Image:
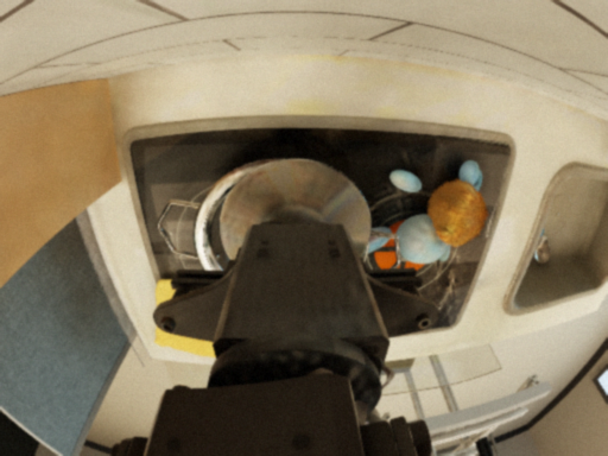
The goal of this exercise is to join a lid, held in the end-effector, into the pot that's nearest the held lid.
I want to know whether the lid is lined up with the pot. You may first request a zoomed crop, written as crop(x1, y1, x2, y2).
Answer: crop(130, 40, 500, 410)
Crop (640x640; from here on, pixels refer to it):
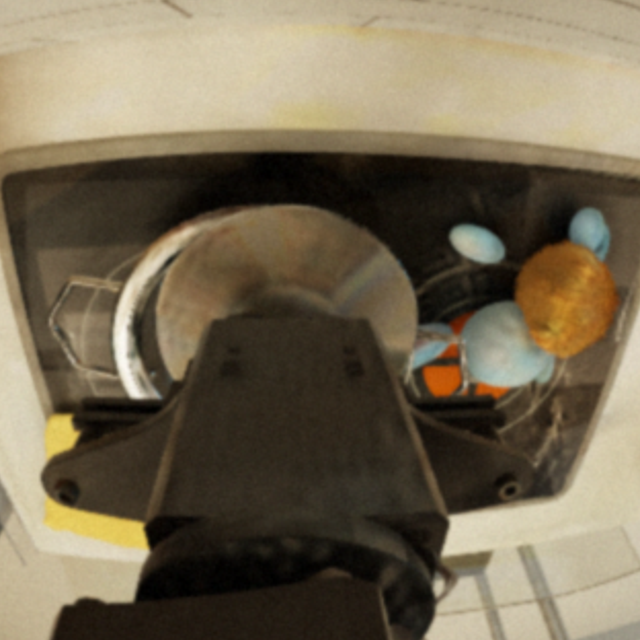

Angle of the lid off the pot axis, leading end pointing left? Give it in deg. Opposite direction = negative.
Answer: -0.3

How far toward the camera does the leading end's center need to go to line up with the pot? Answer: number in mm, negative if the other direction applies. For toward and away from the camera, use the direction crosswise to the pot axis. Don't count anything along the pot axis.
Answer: -11.8

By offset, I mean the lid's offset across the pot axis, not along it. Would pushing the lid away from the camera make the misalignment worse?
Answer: No

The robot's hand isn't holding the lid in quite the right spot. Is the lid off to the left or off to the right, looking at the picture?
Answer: It's off to the right.

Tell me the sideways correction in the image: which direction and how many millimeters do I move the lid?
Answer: Left, 8.0 mm

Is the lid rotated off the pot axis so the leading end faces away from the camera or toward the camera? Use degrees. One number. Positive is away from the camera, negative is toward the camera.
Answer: -0.6

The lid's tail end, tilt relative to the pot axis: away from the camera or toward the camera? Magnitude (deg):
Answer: 0.6 degrees away
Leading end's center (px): (286, 334)
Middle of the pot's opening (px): (260, 359)
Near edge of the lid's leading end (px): (292, 204)
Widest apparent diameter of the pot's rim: 264 px
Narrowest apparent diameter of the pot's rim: 224 px
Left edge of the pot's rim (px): (129, 355)
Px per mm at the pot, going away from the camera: 2.6
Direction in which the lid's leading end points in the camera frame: [-0.03, -0.49, 0.87]
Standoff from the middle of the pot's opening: 3.4 mm
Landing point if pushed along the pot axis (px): (286, 329)
